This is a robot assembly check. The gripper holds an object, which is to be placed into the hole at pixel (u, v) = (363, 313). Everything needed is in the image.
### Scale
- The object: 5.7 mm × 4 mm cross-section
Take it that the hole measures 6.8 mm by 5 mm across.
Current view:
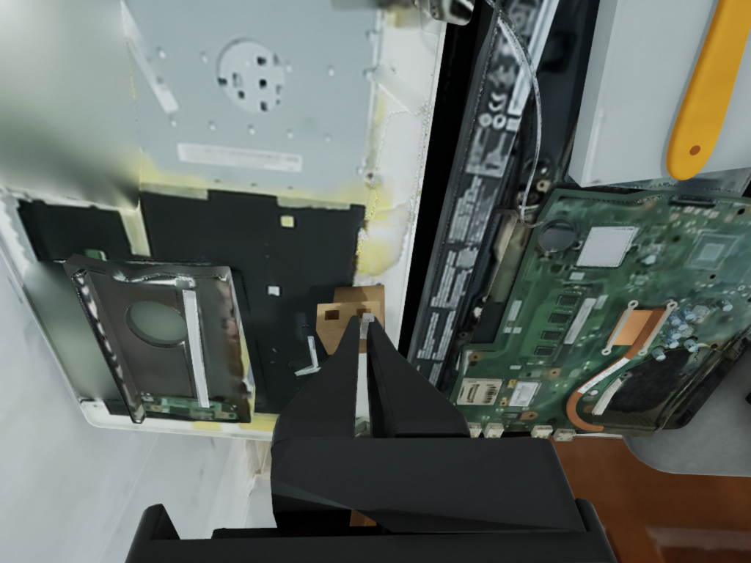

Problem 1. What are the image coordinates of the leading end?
(366, 334)
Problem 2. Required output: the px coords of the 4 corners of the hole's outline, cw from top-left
(356, 308), (370, 308), (370, 317), (356, 318)
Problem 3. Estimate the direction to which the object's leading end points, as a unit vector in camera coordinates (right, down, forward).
[-0.07, 0.43, 0.90]
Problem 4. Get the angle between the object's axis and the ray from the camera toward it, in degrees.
18.7
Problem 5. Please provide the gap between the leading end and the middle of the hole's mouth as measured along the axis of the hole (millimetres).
5.6
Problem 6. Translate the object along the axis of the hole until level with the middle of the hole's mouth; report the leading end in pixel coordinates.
(367, 339)
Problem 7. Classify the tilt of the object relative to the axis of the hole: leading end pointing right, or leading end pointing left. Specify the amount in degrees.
7.7 deg left
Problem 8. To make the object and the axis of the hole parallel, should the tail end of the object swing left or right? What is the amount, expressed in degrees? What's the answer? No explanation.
7.7 deg left
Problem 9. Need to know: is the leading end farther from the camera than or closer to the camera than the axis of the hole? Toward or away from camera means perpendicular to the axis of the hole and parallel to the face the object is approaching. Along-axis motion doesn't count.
Closer
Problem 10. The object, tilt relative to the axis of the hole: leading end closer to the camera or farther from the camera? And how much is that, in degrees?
6.8 deg farther
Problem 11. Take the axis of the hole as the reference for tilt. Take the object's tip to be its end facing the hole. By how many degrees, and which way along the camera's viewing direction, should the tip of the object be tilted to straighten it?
6.8° toward the camera
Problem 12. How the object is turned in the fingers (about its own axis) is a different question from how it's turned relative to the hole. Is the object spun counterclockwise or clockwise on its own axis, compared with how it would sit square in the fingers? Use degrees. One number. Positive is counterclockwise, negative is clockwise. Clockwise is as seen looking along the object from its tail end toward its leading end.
-1.2
